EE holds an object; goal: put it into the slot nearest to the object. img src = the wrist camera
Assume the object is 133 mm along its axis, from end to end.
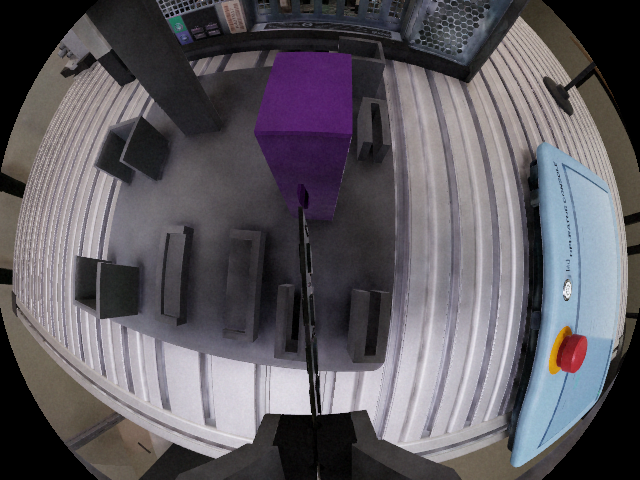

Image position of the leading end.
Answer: (304, 220)

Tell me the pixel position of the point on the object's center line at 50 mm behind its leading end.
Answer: (315, 377)

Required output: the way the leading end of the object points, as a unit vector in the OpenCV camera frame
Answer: [-0.07, -0.98, 0.17]

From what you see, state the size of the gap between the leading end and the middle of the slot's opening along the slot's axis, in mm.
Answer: 14 mm

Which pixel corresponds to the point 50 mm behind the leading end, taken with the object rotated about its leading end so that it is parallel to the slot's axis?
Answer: (294, 375)

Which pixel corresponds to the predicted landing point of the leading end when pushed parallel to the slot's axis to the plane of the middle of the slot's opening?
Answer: (307, 180)

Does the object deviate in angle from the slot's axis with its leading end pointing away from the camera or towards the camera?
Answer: Away

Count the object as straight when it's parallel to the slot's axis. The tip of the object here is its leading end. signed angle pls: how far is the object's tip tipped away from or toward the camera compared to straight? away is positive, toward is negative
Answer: +1.6°

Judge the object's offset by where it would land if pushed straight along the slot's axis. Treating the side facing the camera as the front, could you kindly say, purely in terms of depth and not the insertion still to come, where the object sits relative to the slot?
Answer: In front of it

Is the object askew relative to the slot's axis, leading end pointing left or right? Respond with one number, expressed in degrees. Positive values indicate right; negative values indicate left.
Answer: -7.7

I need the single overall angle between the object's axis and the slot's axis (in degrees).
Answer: 7.9°
